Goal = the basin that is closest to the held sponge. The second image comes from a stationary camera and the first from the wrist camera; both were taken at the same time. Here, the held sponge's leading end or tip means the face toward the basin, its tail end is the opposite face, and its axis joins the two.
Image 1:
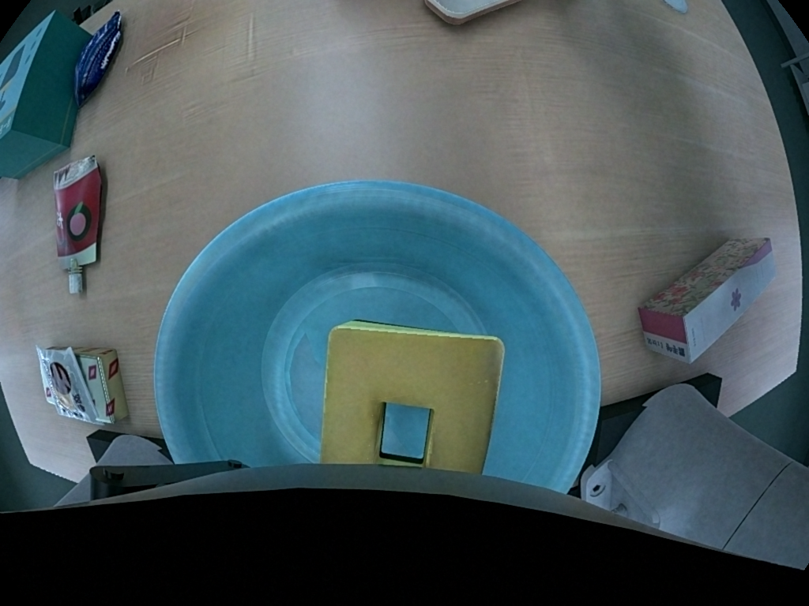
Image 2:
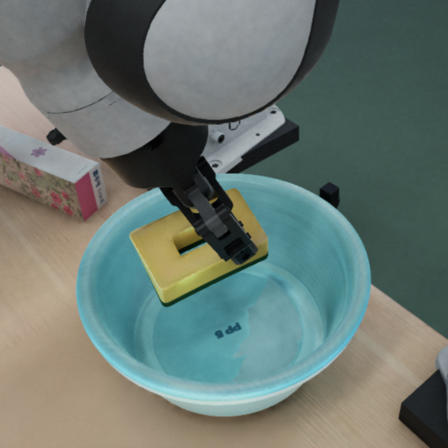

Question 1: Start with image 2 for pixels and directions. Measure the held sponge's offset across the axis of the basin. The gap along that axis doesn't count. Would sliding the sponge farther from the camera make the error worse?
Yes
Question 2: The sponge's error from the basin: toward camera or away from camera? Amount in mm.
Away from camera, 12.8 mm.
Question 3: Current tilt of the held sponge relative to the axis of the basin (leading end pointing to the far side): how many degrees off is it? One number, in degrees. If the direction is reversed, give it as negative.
8.5
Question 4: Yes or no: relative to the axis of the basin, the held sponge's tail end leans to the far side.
No
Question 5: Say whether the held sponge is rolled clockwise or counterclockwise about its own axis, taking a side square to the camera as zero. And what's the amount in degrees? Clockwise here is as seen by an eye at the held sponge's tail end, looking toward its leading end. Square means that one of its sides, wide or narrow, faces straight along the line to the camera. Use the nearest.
Counterclockwise, 14.9°
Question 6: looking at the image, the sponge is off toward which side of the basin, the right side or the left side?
the left side
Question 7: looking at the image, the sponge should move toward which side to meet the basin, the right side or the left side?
the right side
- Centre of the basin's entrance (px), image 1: [368, 435]
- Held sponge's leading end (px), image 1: [406, 430]
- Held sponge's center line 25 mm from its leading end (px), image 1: [401, 452]
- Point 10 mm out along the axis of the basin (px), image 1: [367, 444]
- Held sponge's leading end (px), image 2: [202, 254]
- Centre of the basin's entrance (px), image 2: [223, 271]
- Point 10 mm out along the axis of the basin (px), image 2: [222, 263]
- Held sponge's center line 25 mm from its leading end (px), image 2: [198, 237]
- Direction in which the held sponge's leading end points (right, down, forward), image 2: [0.10, 0.70, 0.70]
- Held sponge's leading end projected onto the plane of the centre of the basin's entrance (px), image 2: [203, 262]
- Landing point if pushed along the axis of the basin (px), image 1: [405, 420]
